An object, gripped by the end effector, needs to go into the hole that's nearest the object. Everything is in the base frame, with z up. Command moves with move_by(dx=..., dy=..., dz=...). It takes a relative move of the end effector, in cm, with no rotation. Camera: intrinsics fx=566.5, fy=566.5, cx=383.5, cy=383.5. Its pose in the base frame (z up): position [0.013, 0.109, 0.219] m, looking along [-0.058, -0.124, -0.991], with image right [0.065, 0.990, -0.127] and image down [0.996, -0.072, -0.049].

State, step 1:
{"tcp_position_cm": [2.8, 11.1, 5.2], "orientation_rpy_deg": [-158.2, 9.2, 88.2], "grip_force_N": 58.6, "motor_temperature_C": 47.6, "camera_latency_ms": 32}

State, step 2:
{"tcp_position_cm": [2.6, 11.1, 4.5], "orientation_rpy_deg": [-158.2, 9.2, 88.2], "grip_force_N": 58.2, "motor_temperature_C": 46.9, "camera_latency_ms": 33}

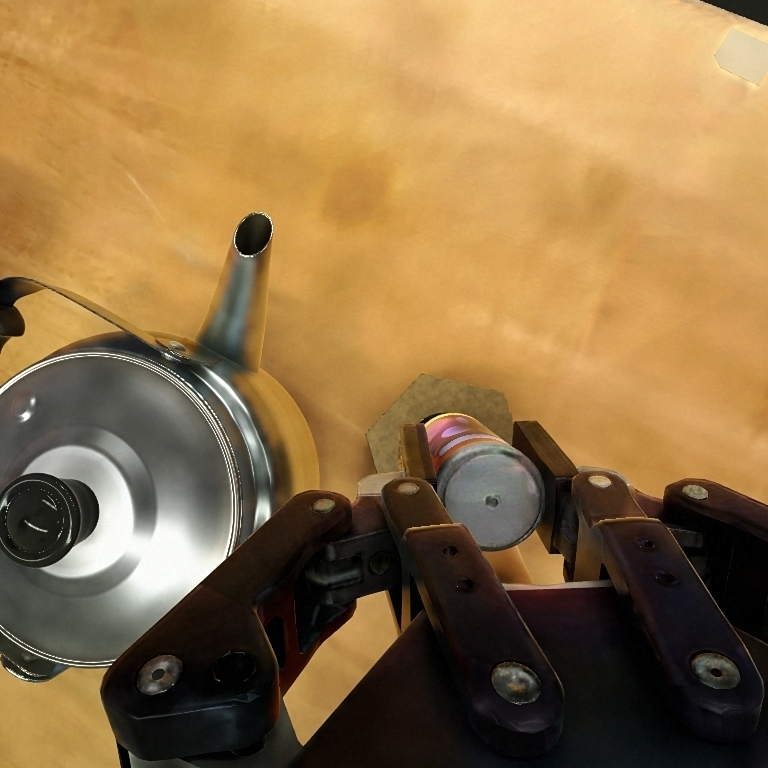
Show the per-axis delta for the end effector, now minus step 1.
[-0.2, 0.0, -0.7]

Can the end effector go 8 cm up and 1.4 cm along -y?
move_by(dx=0.0, dy=-1.4, dz=8.0)

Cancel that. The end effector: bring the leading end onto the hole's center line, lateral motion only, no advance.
move_by(dx=0.1, dy=-0.3, dz=0.0)
